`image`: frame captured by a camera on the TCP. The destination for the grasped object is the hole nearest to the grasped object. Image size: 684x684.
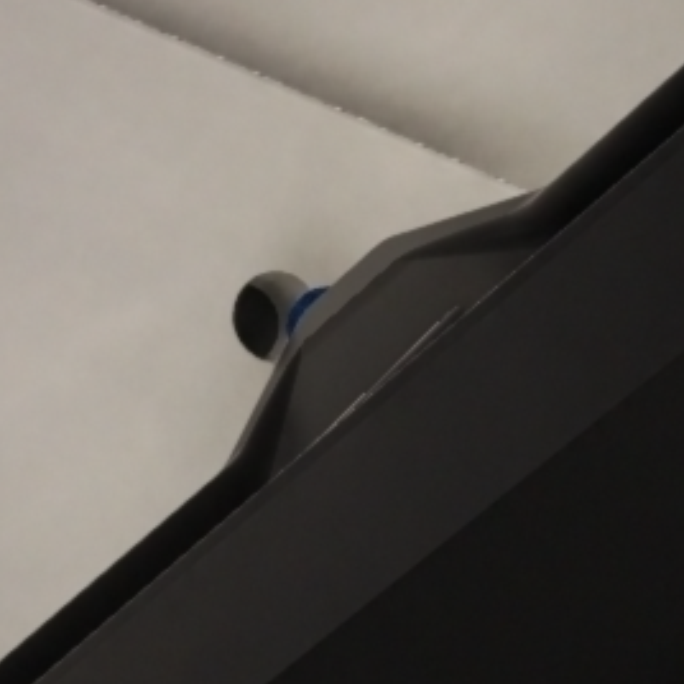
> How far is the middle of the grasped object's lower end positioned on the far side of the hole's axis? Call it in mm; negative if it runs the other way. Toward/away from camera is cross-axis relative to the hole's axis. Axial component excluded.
3.0
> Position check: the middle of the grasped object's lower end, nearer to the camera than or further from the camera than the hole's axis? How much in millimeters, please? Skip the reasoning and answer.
further, 3.0 mm
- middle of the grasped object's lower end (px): (324, 327)
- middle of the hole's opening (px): (277, 316)
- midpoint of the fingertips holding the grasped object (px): (413, 323)
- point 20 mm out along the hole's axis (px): (341, 302)
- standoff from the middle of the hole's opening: 5.1 mm
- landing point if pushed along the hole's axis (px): (308, 330)
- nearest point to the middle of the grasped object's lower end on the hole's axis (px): (292, 313)
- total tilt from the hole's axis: 9 deg
